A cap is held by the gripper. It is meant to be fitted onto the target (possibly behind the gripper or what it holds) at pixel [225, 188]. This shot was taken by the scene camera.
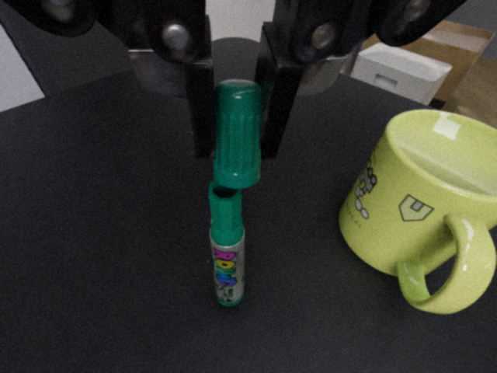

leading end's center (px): [237, 176]
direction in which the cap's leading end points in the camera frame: [-0.05, 0.83, 0.56]
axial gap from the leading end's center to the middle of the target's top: 3.3 mm
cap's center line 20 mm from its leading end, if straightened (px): [237, 132]
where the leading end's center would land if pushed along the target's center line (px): [237, 182]
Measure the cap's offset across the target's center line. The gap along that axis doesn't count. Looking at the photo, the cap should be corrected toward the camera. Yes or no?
Yes
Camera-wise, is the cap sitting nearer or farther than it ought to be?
farther
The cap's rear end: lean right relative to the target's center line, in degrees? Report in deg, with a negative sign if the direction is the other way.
+1
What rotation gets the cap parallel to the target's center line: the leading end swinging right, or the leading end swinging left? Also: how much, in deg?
1° right
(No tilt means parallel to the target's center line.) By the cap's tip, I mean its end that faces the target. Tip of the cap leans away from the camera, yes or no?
No
